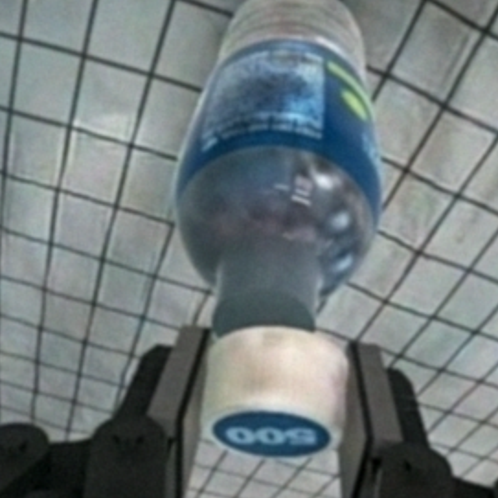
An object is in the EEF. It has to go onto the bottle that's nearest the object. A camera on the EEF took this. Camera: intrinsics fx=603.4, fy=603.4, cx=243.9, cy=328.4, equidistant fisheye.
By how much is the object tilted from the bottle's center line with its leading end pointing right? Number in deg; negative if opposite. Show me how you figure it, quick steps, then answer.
Leading end at (277, 365)
10 mm back along its center line: (274, 405)
If it were straight, that would be at (274, 401)
The difference has a component of 0.5 px right
At about 4.72 px/mm, that's 0.5 / 4.72 = 0.1 mm
Its tail end leans asin(0.1 / 10) = 1° that way, so its leading end points left
Answer: -1

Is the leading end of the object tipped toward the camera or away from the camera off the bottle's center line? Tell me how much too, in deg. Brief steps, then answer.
If it were straight, the object would be seen about 51° from end-on
It's seen about 61° from end-on
Its tail end leans 61 - 51 = 10° away from the camera, so its leading end points toward the camera
Answer: 10° toward

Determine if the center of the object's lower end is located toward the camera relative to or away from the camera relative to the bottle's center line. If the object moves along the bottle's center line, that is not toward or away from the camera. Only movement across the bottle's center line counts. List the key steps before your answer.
Leading end at (277, 365), bottle at (263, 326)
Gap along the axis ≈ 13.3 mm
Pushed straight on, it lands at (281, 321)
Its miss has a component of 7.0 px toward the camera
Scale that way ≈ 2.87 px/mm
Offset = 7.0 / 2.87 = 2.4 mm
Answer: toward

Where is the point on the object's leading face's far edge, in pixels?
(273, 396)

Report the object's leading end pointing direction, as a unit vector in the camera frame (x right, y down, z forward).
[0.10, -0.84, 0.54]

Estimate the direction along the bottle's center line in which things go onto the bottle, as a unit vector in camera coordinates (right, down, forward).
[0.10, -0.73, 0.67]

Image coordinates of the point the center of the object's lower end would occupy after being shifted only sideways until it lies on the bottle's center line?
(258, 370)
